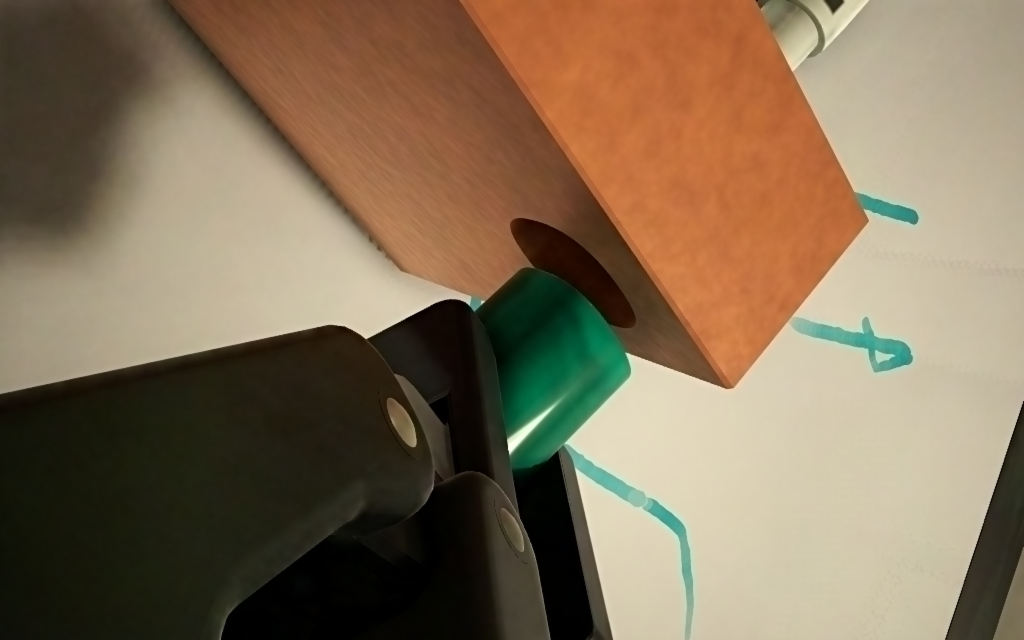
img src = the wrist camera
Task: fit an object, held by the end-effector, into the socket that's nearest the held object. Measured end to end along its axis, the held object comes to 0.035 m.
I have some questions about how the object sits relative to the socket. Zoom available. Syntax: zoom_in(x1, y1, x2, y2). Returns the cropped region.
zoom_in(450, 150, 740, 440)
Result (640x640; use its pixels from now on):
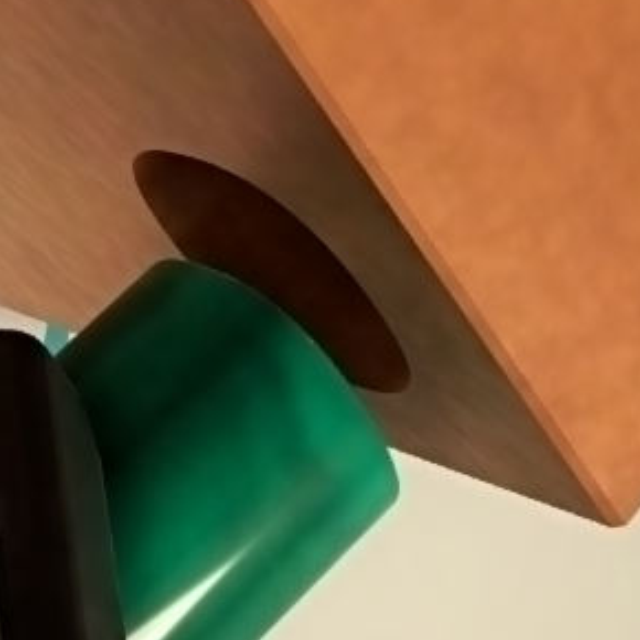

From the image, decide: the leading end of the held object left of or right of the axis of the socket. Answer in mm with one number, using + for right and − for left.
4.4

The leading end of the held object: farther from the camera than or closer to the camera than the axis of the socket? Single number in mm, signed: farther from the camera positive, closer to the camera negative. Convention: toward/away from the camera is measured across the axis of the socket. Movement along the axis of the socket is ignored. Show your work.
Leading end at (276, 380), socket at (268, 273)
Gap along the axis ≈ 3.9 mm
Pushed straight in, it lands at (319, 331)
Its miss has a component of 9.6 px farther from the camera
Scale that way ≈ 5.48 px/mm
Offset = 9.6 / 5.48 = 1.8 mm
Final answer: 1.8

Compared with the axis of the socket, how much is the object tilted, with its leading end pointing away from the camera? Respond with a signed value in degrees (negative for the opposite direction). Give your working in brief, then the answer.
Leading end at (276, 380)
10 mm back along its center line: (154, 497)
If it were straight, that would be at (163, 508)
The difference has a component of 1.2 px closer to the camera
At about 3.87 px/mm, that's 1.2 / 3.87 = 0.3 mm
Its back end leans asin(0.3 / 10) = 2° that way, so its leading end points farther from the camera
Final answer: 2

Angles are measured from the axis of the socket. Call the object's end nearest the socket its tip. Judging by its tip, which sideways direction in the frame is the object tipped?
Right

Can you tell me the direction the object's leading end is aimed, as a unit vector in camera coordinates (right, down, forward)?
[0.70, -0.66, 0.28]

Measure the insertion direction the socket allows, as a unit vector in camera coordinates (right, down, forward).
[0.65, -0.72, 0.25]
